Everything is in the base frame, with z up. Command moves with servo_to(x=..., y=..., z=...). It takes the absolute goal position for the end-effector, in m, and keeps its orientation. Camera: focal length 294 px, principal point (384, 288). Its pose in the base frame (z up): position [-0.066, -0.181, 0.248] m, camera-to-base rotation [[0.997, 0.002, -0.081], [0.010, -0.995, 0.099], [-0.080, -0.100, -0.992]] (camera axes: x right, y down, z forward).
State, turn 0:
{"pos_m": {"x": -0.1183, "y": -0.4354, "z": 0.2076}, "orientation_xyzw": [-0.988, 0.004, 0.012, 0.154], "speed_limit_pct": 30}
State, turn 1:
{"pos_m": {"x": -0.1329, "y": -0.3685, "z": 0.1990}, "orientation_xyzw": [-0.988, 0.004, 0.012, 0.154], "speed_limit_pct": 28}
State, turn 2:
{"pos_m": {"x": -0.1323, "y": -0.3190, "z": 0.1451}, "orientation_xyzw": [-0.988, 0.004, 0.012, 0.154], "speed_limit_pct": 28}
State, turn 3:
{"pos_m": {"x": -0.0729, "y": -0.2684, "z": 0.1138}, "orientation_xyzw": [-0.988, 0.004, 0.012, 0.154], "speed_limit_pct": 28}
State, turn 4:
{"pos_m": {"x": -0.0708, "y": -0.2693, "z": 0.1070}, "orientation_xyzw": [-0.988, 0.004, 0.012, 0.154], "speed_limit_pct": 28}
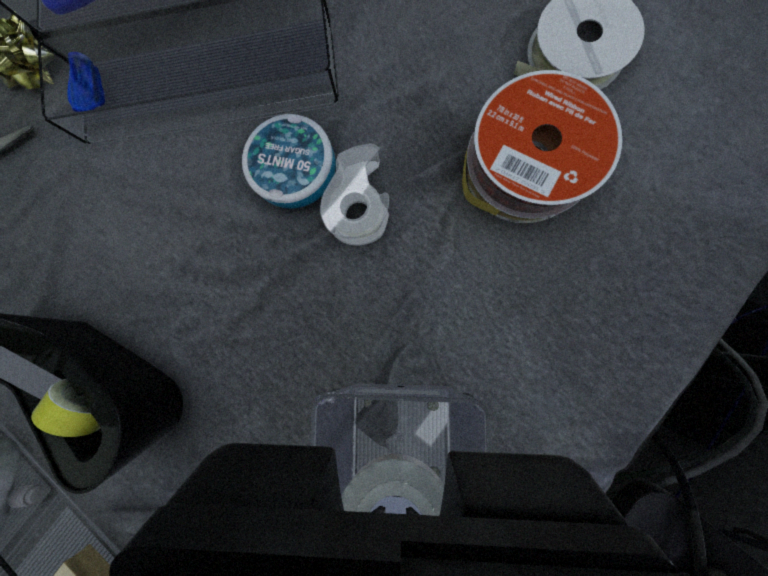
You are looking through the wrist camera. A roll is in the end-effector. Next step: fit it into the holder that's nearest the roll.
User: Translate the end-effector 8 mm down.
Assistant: servo_to(x=-0.0708, y=-0.2693, z=0.0990)
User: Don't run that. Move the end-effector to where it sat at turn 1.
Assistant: servo_to(x=-0.1329, y=-0.3685, z=0.1990)
